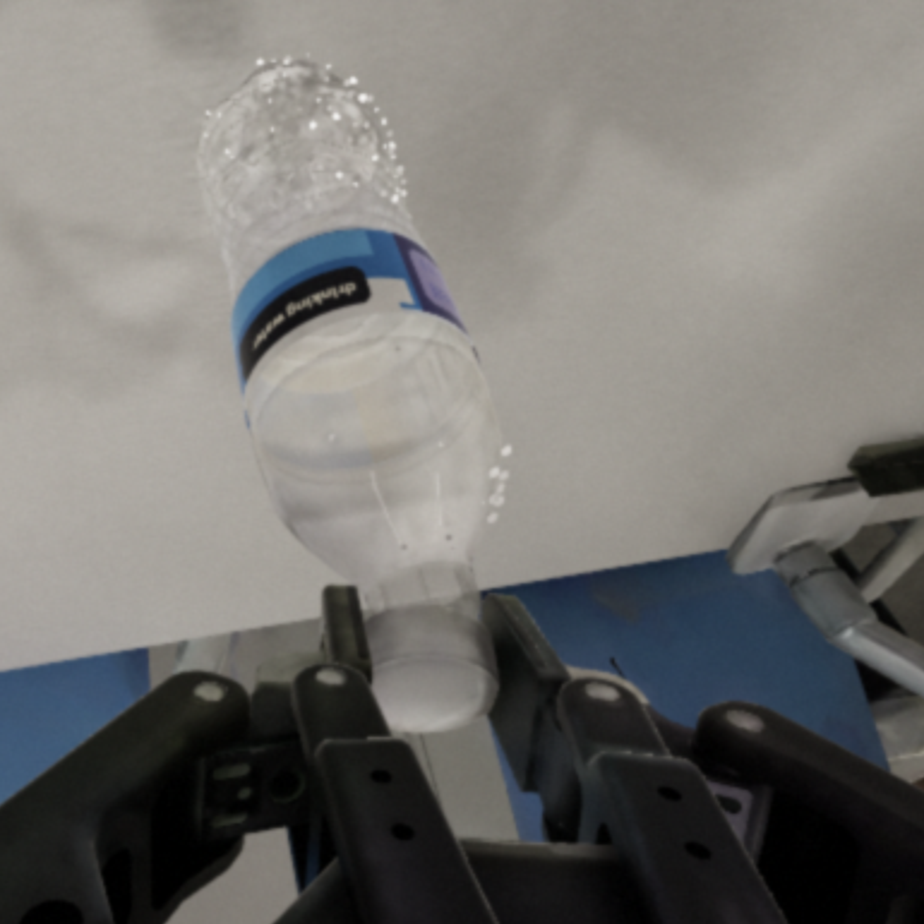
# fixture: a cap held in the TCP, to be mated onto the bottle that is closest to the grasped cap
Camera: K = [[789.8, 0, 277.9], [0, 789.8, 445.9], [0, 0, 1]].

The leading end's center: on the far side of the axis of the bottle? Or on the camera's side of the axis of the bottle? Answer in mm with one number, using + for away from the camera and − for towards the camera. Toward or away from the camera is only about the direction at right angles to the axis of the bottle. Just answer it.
-5.1
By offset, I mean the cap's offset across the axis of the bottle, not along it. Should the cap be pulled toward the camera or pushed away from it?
pushed
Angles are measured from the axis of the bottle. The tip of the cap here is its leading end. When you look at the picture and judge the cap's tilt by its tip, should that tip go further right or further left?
The tip should go further left.
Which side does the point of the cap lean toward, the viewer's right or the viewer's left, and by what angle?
The viewer's right, 8.5°
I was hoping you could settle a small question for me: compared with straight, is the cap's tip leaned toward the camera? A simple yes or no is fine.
No
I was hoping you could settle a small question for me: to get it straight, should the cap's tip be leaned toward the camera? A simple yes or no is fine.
Yes
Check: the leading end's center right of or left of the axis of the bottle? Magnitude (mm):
3.6 mm left
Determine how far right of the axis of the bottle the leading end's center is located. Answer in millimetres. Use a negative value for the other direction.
-3.6
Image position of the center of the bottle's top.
(430, 626)
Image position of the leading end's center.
(418, 645)
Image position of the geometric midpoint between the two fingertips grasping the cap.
(415, 632)
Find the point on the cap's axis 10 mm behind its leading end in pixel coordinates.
(423, 688)
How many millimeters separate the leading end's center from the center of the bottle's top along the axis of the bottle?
5.3 mm
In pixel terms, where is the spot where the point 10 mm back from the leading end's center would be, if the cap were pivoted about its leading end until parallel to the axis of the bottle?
(432, 692)
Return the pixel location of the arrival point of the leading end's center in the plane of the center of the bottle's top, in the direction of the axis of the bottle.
(411, 621)
